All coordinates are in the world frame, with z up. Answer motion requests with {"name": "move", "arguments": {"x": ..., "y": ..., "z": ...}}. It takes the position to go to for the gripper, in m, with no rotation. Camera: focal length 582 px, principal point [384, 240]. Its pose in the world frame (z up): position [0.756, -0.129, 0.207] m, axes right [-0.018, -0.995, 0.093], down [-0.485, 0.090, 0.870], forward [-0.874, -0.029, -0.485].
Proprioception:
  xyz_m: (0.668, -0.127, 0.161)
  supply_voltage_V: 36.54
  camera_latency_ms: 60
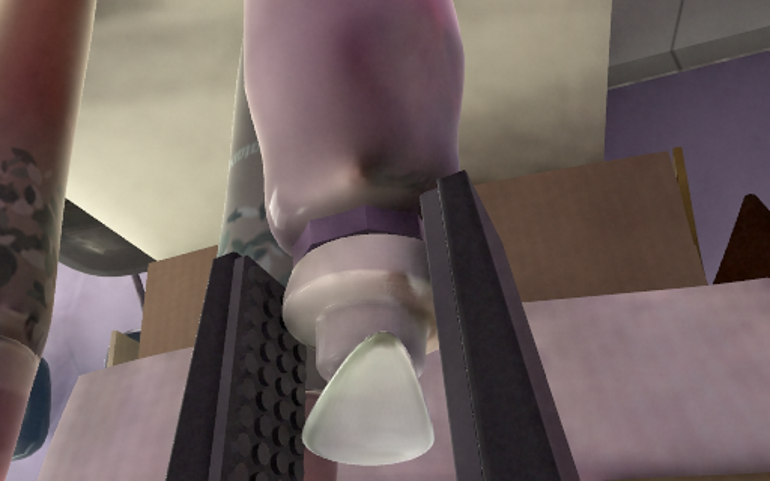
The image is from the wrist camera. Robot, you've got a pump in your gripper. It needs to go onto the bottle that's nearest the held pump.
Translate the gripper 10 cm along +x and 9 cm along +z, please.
{"name": "move", "arguments": {"x": 0.768, "y": -0.127, "z": 0.251}}
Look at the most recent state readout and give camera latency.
60 ms
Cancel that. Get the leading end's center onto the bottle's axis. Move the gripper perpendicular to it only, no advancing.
{"name": "move", "arguments": {"x": 0.666, "y": -0.125, "z": 0.161}}
